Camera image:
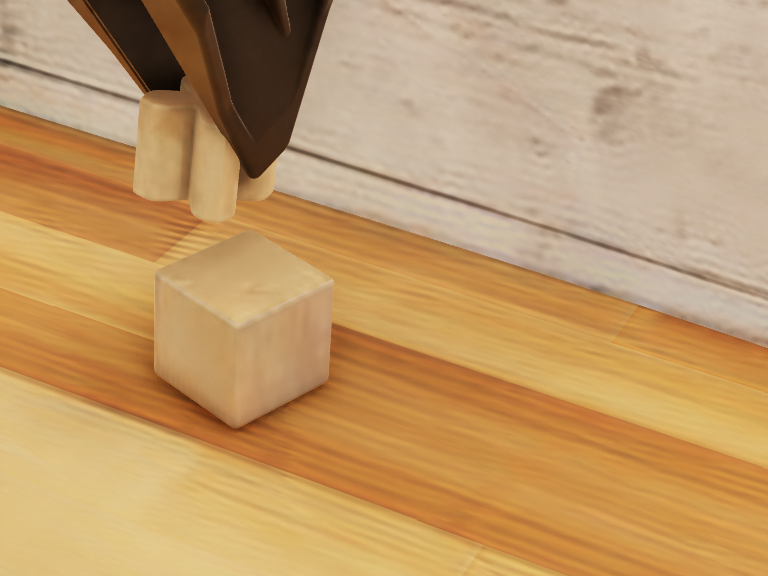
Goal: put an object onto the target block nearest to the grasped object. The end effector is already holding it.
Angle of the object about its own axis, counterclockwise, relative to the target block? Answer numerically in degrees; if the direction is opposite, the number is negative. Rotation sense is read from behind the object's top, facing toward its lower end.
16
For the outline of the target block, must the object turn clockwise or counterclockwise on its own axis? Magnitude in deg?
Clockwise, 16°
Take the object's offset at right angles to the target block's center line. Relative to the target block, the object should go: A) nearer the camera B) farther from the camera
A
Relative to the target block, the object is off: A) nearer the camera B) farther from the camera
B
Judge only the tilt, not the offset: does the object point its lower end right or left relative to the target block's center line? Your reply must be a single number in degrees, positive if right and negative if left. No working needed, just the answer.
-4
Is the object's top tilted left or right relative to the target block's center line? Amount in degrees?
Right, 4°
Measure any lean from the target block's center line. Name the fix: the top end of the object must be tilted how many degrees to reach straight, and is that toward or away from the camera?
5 degrees toward the camera
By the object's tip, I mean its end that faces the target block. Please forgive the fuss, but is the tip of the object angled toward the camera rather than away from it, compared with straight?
Yes
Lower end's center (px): (203, 193)
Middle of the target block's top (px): (244, 273)
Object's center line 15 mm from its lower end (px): (208, 135)
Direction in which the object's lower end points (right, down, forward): [-0.13, 0.88, 0.46]
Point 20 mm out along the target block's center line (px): (247, 198)
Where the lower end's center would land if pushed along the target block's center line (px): (202, 236)
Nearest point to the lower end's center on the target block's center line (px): (246, 229)
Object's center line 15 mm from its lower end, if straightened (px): (204, 137)
